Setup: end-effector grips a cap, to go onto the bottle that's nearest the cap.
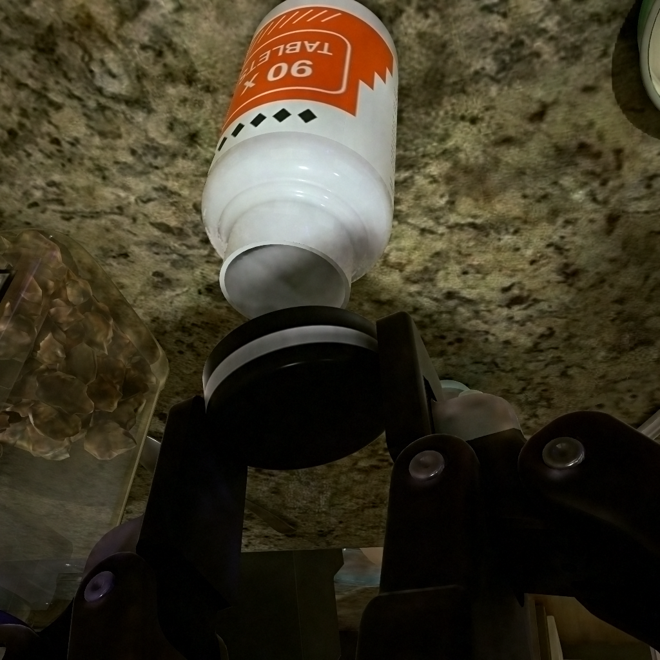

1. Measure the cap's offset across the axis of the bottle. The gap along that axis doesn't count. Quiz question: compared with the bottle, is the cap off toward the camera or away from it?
Toward it

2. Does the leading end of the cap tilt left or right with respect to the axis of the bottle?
Left

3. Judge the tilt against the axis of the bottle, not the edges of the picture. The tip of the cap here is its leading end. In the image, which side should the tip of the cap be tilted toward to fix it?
Right

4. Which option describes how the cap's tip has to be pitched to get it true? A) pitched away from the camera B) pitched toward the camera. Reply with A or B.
B

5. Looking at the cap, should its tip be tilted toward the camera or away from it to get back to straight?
toward
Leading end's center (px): (296, 368)
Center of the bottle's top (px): (284, 288)
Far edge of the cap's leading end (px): (288, 420)
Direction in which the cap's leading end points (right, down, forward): [-0.20, -0.75, 0.64]
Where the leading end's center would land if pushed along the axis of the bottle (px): (308, 288)
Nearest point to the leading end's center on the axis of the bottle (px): (270, 368)
